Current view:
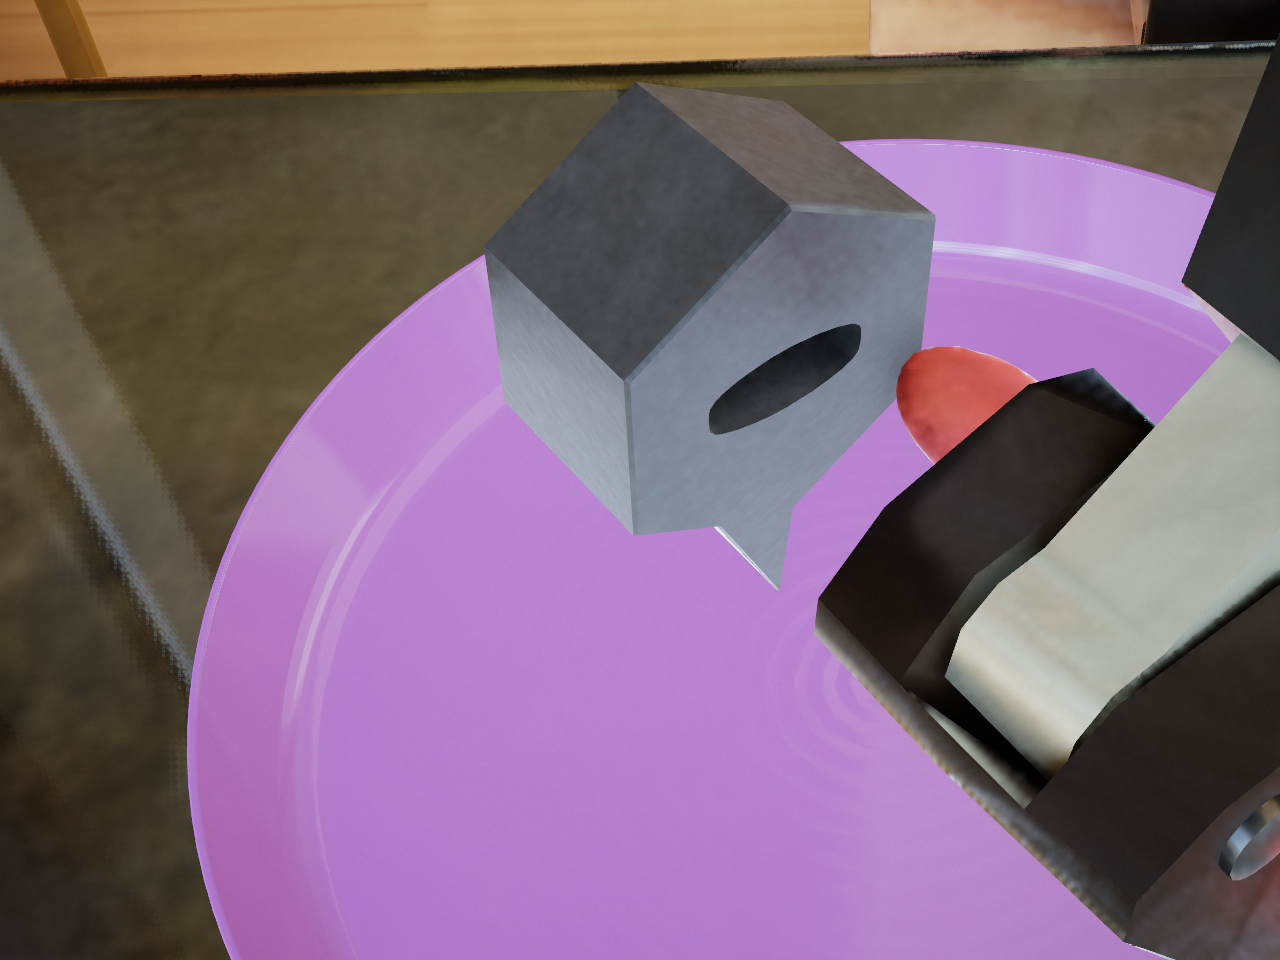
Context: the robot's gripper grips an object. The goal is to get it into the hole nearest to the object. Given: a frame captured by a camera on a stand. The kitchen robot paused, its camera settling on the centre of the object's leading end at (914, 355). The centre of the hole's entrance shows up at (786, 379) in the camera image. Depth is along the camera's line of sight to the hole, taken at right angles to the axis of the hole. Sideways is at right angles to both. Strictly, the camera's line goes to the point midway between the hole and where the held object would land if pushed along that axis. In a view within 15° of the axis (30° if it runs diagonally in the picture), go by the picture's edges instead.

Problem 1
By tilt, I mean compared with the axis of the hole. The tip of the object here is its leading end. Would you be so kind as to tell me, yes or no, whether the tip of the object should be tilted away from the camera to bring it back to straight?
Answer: Yes
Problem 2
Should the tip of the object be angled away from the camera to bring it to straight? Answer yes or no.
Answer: yes
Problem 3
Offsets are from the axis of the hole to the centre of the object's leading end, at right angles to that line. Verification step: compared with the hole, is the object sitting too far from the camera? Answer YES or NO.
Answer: YES
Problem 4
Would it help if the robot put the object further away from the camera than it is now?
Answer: No
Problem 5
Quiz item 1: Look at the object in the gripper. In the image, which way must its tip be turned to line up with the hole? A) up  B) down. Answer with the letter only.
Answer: B
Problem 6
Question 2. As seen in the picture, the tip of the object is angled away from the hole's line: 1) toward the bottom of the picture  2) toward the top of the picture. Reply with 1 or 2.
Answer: 2
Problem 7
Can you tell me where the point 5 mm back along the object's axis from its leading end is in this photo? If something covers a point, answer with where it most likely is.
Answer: (940, 379)
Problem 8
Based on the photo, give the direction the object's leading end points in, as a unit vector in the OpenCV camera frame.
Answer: [-0.58, -0.65, 0.48]
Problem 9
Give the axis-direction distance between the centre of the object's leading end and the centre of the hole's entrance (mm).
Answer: 8.7 mm
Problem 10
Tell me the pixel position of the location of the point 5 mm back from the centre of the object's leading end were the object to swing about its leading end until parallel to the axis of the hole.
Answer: (941, 377)
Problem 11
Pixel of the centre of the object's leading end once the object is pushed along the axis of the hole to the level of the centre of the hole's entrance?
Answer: (869, 317)
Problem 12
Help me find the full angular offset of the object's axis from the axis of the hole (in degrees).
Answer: 5.7°
